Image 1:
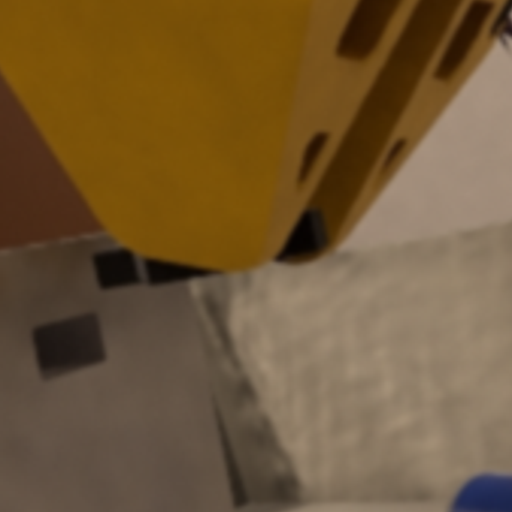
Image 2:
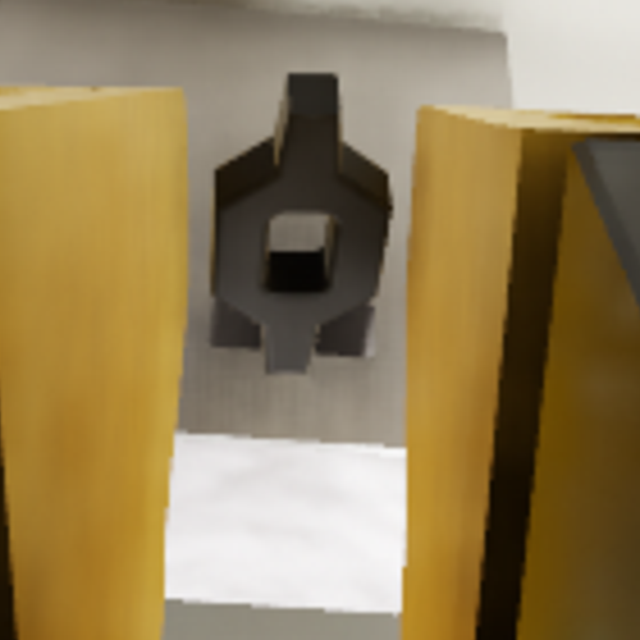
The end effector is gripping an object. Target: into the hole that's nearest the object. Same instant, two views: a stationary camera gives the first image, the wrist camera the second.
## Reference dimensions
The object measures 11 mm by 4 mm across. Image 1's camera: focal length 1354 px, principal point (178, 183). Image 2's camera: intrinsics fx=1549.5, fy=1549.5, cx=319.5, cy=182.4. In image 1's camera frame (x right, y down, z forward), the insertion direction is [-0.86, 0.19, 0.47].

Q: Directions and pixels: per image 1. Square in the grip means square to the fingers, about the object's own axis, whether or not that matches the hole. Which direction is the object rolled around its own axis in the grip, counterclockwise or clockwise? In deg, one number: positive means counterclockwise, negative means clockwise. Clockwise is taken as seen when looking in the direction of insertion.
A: 5
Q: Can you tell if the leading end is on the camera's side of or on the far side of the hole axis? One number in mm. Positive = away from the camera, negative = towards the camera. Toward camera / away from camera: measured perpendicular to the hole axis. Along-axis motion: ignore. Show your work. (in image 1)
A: Image 1: leading end at (103, 269), hole at (70, 345)
Image 2: leading end at (284, 353), hole at (292, 324)
Let g be the gap along the axis, d the offset away from image 1's camera, and s the offset downward in image 1
s ≈ -7.1 mm
In image 1 it looks 4.4 mm out along the axis: 0.83 g + 0.56 d + 0.02 s = 4.4
In image 2 it looks -0.3 mm across the axis (right is positive): -1.0 d - 0.03 s = -0.3
Solving: g = 5.1 mm, d = 0.5 mm
Final answer: 0.5
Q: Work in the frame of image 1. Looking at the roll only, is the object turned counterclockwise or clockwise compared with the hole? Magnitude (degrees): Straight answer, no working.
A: 4° counterclockwise
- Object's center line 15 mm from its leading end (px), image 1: (234, 244)
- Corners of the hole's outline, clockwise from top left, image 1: (31, 328), (96, 310), (106, 360), (41, 382)
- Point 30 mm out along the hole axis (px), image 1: (338, 301)
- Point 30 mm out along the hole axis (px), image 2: (336, 8)
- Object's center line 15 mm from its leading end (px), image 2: (301, 200)
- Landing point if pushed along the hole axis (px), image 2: (278, 399)
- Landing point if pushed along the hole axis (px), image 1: (61, 277)
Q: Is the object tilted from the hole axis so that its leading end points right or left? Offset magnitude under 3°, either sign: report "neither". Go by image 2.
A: neither
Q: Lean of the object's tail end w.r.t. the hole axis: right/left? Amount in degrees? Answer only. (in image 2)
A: 1° left
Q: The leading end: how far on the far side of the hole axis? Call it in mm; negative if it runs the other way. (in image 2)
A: -7.1
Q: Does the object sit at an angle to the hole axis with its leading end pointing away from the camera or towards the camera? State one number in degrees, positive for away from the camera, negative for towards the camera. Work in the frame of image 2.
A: 0
